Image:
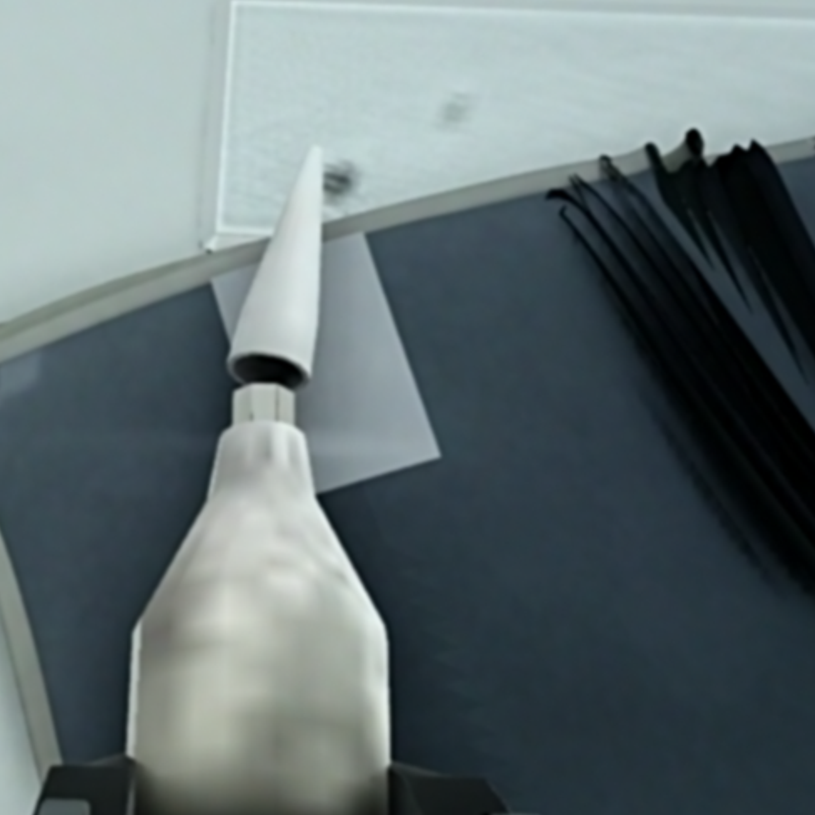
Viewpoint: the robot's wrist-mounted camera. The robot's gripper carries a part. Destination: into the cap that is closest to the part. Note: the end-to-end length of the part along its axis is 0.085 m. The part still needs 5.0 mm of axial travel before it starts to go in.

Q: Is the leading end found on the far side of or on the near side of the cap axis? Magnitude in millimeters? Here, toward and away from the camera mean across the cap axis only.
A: 1 mm to the far side

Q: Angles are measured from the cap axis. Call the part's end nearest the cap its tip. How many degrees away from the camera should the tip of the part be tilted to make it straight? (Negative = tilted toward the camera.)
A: -2°
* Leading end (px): x=263, y=398
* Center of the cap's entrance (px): x=267, y=372
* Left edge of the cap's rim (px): x=232, y=365
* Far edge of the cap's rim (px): x=264, y=388
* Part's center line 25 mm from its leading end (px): x=261, y=520
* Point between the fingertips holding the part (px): x=253, y=763
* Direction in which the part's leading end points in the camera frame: [0.06, -0.92, 0.38]
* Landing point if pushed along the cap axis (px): x=268, y=374
